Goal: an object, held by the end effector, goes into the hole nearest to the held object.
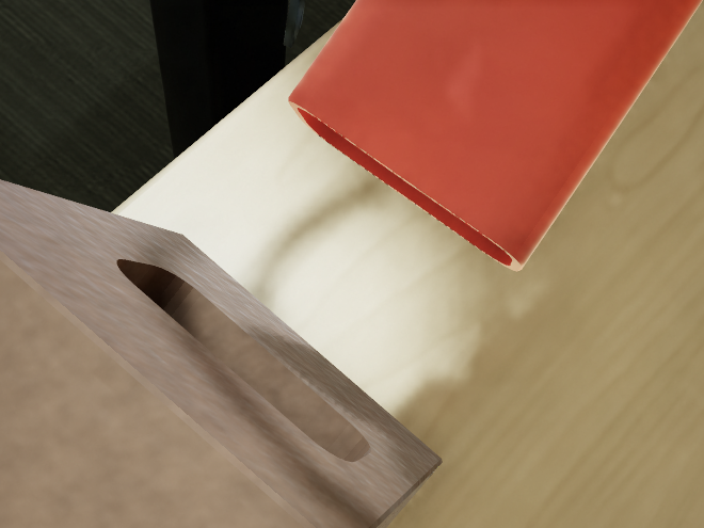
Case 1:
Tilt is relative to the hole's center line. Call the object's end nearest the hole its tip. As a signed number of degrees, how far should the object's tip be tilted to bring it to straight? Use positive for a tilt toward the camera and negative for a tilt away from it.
-6°
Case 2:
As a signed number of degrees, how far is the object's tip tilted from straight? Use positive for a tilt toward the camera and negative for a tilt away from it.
+6°
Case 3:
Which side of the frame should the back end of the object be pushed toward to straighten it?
Right
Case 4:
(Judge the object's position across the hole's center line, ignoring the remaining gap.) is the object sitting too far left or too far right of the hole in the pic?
too far right
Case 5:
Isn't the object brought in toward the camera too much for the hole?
Yes
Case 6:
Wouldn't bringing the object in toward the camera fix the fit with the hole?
No
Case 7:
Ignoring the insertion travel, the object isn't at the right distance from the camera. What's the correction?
Move it farther from the camera.
